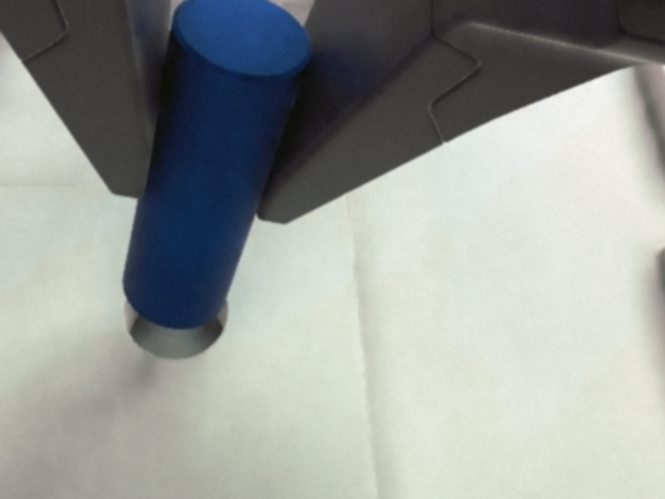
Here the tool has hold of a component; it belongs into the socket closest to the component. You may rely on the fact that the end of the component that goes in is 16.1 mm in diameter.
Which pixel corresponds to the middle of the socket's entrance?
[175, 310]
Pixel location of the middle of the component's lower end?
[174, 288]
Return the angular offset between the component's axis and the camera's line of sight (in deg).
37°
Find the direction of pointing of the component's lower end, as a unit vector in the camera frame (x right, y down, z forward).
[-0.23, 0.61, 0.76]
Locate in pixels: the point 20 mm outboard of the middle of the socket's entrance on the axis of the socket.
[174, 256]
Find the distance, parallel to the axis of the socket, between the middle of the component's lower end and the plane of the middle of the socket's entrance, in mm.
12.7 mm
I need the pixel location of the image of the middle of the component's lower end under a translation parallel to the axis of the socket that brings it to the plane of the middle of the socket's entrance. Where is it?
[175, 320]
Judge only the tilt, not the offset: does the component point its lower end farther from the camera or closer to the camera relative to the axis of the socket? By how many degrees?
closer, 11°
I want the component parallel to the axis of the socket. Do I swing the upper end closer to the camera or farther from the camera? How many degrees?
closer, 11°
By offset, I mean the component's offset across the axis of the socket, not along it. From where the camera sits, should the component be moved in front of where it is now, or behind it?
behind
